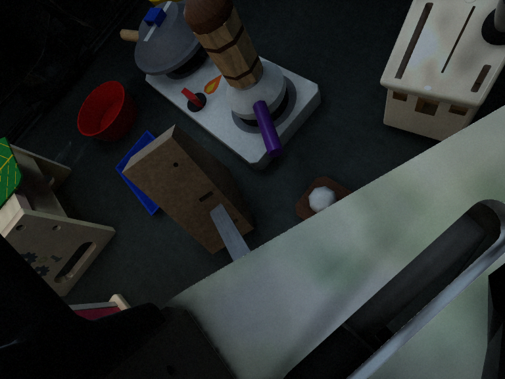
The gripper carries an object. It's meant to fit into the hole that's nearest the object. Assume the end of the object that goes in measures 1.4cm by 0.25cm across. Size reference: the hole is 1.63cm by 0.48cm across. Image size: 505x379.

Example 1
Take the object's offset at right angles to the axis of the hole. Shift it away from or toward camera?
Away

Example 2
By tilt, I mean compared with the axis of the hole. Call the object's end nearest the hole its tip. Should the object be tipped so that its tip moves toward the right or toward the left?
Its tip should move toward the right.

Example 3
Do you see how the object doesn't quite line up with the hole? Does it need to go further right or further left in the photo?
It needs to go further left.
